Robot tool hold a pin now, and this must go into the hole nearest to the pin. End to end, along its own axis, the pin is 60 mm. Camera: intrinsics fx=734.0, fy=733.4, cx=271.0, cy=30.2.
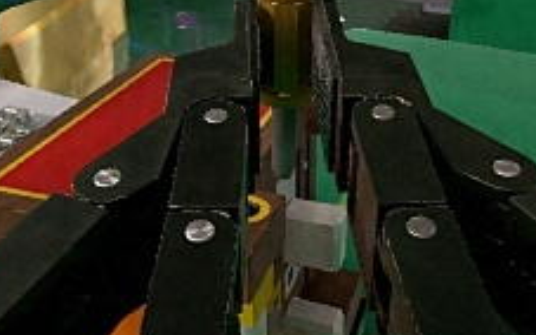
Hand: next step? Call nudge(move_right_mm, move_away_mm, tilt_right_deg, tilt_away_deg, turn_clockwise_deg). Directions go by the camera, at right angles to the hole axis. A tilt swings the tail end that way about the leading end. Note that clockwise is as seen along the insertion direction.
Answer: nudge(-9.8, 3.7, 0, 9, 0)
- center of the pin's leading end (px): [283, 175]
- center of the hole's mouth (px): [244, 208]
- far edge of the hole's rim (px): [245, 201]
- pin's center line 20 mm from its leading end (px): [283, 107]
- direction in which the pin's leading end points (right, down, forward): [0.00, 0.89, 0.45]
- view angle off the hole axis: 59°
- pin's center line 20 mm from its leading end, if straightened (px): [283, 101]
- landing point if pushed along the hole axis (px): [283, 216]
